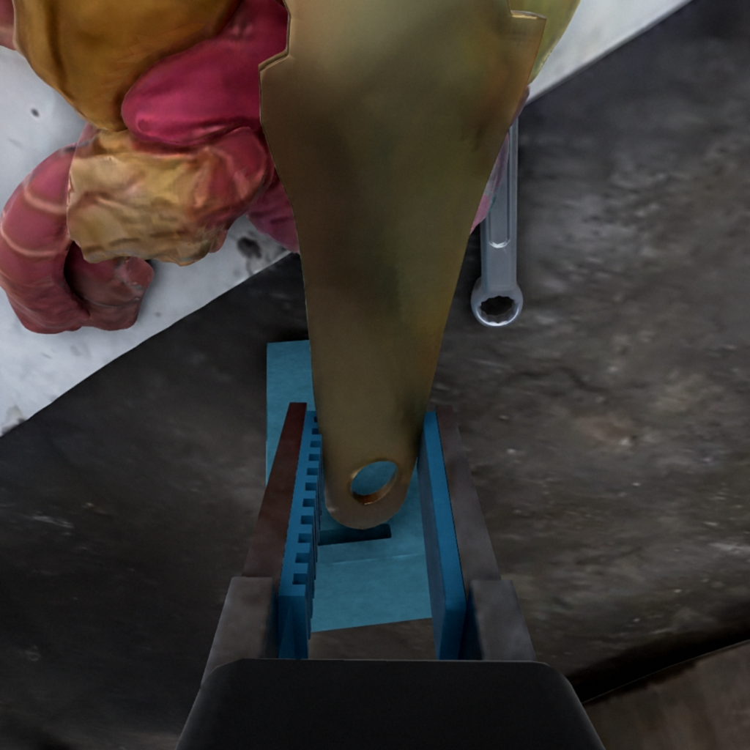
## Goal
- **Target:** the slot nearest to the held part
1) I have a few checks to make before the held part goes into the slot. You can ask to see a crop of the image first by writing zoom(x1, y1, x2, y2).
zoom(190, 270, 520, 600)
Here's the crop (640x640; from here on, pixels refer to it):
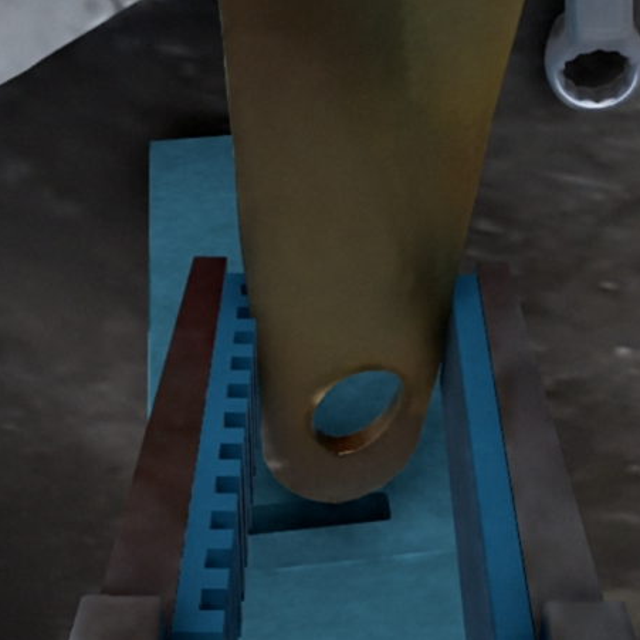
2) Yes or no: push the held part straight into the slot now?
No. Move the held part 3.2 mm left and 2.5 mm farther from the camera. Then push it straight in.
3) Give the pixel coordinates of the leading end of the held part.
(337, 494)
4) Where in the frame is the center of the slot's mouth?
(312, 513)
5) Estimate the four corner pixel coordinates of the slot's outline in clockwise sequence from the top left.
(234, 507), (386, 491), (391, 519), (236, 536)
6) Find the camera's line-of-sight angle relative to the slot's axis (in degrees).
34
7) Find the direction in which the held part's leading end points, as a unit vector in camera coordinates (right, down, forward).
[-0.04, 0.74, 0.67]
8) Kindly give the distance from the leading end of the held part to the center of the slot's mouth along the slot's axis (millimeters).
7.7
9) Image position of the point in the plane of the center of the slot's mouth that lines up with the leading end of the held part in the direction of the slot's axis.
(338, 529)
